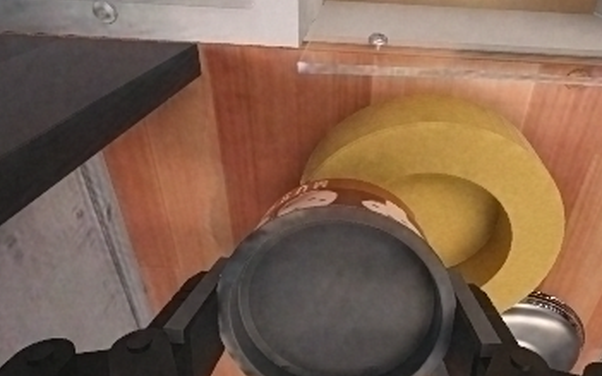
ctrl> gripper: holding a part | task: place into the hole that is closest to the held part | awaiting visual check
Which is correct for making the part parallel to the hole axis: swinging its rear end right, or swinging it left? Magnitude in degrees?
Left, 2°

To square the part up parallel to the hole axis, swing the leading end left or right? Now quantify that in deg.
Right, 2°

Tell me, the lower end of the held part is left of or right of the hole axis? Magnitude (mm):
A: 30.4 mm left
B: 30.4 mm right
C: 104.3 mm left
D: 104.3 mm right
A

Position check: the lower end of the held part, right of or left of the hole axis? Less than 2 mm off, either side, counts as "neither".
Left

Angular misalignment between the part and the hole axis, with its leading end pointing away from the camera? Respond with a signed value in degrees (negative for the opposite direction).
14

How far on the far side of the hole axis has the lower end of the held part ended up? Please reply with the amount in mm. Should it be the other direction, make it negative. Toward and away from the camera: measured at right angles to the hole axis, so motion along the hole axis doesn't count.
-7.1

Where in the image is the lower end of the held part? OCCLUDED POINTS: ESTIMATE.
(340, 260)

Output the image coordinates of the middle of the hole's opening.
(423, 245)

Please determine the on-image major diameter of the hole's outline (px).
174 px

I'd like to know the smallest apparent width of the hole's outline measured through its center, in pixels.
131 px

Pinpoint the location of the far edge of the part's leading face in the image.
(345, 334)

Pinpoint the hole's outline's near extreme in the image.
(426, 172)

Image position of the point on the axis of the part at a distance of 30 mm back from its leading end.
(335, 315)

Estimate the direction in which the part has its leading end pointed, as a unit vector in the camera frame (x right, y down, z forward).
[0.02, -0.30, 0.95]

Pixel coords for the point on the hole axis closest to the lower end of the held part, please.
(428, 274)

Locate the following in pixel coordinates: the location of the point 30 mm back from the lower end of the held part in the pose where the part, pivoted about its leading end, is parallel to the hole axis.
(332, 335)

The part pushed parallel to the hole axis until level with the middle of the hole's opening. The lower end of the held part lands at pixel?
(343, 232)
